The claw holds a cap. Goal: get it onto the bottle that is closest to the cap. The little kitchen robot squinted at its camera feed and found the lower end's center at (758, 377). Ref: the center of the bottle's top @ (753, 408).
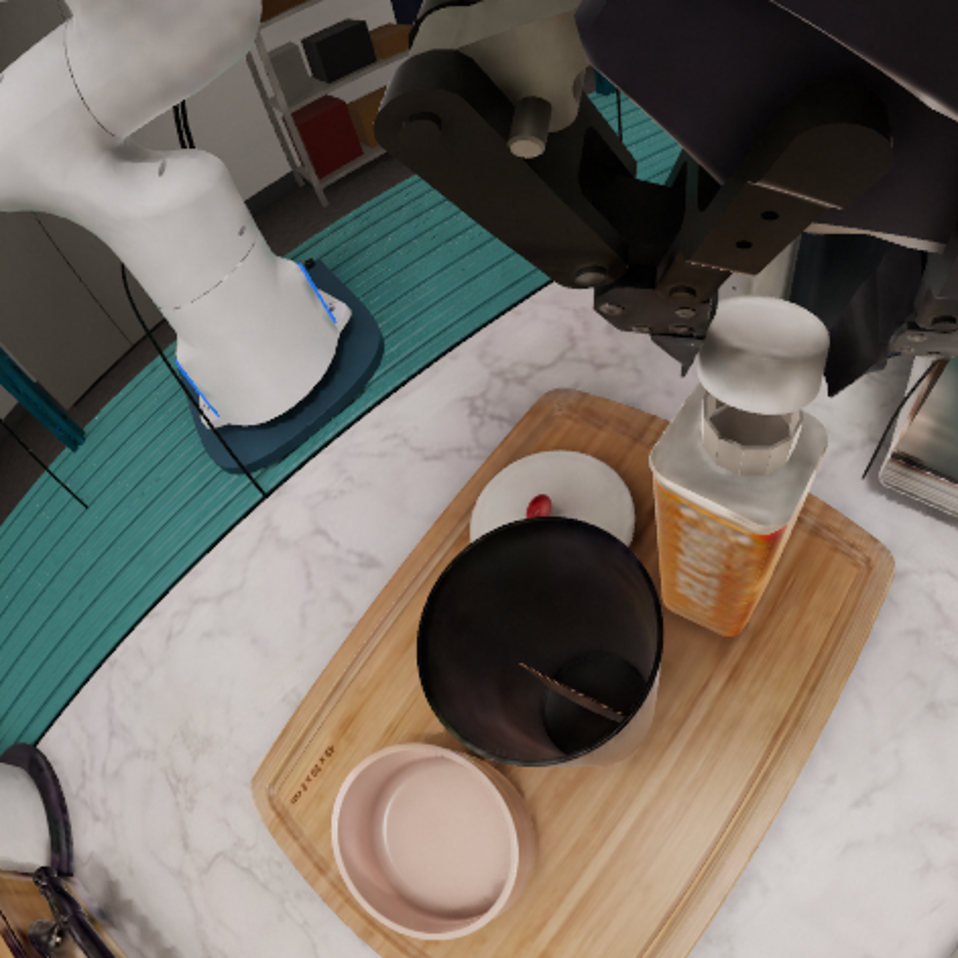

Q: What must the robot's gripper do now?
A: Swing the cap's back end 15.0° nearer to the camera, pivoting on its lower end. Then slide it straight on.
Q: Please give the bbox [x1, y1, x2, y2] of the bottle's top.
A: [703, 370, 803, 450]
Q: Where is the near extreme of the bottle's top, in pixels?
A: (745, 450)
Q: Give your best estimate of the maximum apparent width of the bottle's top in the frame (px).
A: 102 px
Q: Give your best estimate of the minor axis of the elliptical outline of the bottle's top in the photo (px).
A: 80 px
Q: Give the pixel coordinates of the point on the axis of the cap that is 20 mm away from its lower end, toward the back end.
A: (767, 326)
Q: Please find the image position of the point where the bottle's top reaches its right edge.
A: (803, 417)
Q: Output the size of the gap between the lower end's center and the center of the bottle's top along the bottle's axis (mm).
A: 17.0 mm
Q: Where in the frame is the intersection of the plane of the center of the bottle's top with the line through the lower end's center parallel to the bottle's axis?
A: (753, 407)
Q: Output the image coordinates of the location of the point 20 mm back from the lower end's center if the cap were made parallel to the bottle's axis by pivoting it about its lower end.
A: (765, 335)
